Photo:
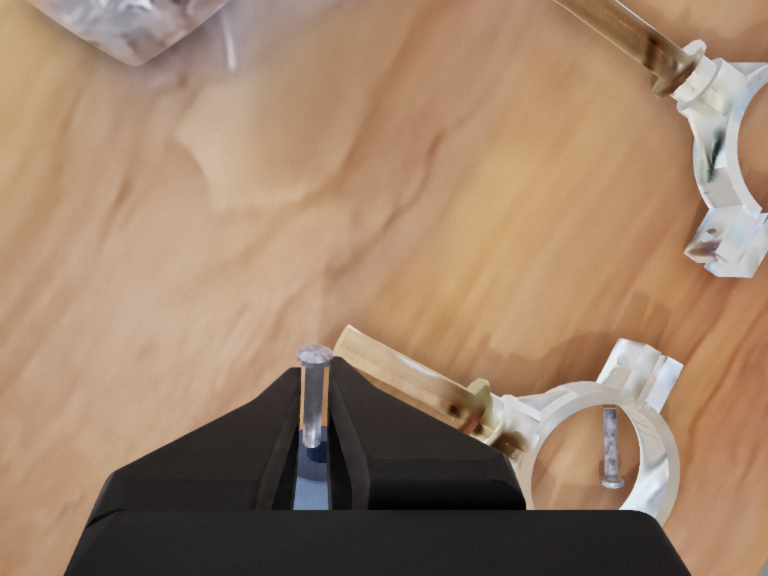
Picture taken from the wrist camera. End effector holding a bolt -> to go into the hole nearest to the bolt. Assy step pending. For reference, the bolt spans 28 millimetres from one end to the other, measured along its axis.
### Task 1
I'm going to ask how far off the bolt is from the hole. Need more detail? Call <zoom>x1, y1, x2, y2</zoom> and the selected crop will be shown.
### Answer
<zoom>170, 340, 390, 560</zoom>
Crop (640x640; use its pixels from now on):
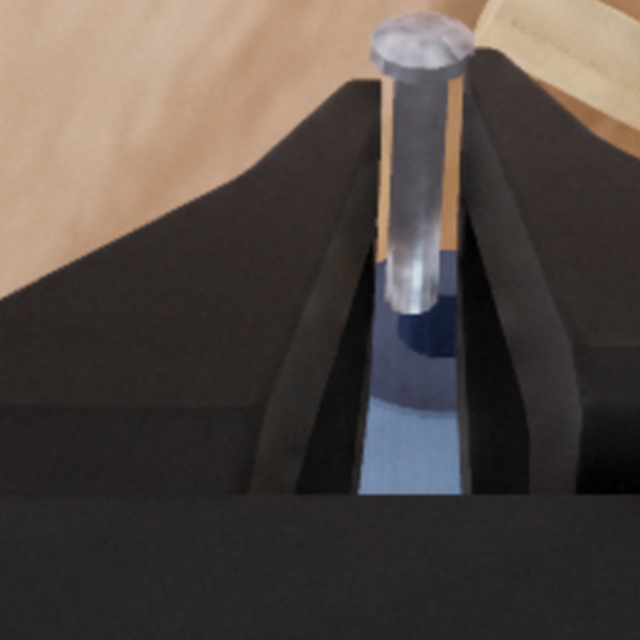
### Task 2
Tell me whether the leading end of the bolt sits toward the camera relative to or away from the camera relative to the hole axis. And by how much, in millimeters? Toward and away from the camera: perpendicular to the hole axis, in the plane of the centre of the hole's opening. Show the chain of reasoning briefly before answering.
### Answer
Leading end at (411,296), hole at (445,325)
Gap along the axis ≈ 7.0 mm
Pushed straight in, it lands at (408,360)
Its miss has a component of 34.9 px toward the camera
Scale that way ≈ 7.39 px/mm
Offset = 34.9 / 7.39 = 4.7 mm
Answer: 4.7 mm toward
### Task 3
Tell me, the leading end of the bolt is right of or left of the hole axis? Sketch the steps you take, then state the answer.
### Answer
Leading end at (411,296), hole at (445,325)
Gap along the axis ≈ 7.0 mm
Pushed straight in, it lands at (408,360)
Its miss has a component of 35.0 px left
Scale that way ≈ 11.19 px/mm
Offset = 35.0 / 11.19 = 3.1 mm
Answer: left
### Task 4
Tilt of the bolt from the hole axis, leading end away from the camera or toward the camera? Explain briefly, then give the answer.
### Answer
If it were straight, the bolt would be seen about 52° from end-on
It's seen about 49° from end-on
Its tail end leans 52 - 49 = 3° toward the camera, so its leading end points away from the camera
Answer: away
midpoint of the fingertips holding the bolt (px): (421,130)
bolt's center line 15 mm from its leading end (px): (417,156)
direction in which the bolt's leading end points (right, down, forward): [-0.09, 0.89, 0.45]
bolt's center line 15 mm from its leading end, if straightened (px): (416,151)
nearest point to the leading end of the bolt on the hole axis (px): (448,263)
